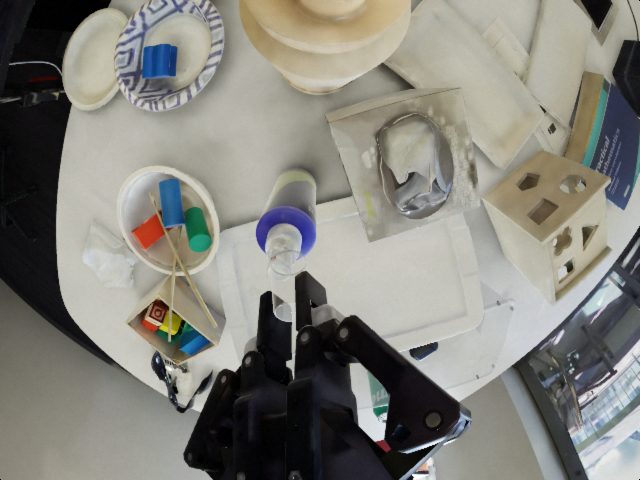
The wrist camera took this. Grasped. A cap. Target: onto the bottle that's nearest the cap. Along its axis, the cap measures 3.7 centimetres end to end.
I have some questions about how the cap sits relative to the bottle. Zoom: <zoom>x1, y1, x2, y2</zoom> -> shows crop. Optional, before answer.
<zoom>220, 220, 340, 340</zoom>
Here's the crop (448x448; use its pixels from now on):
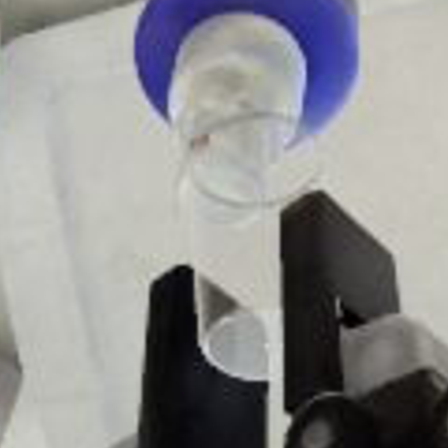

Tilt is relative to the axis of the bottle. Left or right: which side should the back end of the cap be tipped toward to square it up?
Left

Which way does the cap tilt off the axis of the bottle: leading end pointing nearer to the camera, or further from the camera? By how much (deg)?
12° nearer

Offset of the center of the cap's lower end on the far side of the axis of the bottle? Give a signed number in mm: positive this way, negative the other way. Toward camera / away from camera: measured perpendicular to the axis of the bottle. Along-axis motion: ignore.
-11.9

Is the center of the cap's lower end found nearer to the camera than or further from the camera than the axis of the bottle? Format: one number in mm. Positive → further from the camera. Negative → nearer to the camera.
-11.9

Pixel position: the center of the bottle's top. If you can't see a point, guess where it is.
(218,197)

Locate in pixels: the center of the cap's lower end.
(256,161)

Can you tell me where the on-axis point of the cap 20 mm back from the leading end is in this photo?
(264,255)

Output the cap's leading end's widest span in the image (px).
137

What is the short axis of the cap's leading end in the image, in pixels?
94

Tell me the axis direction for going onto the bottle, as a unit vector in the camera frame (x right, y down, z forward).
[-0.01, -0.47, 0.88]

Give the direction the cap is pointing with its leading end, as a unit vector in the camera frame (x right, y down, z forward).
[-0.14, -0.66, 0.74]

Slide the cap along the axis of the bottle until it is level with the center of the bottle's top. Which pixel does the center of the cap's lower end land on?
(258,147)
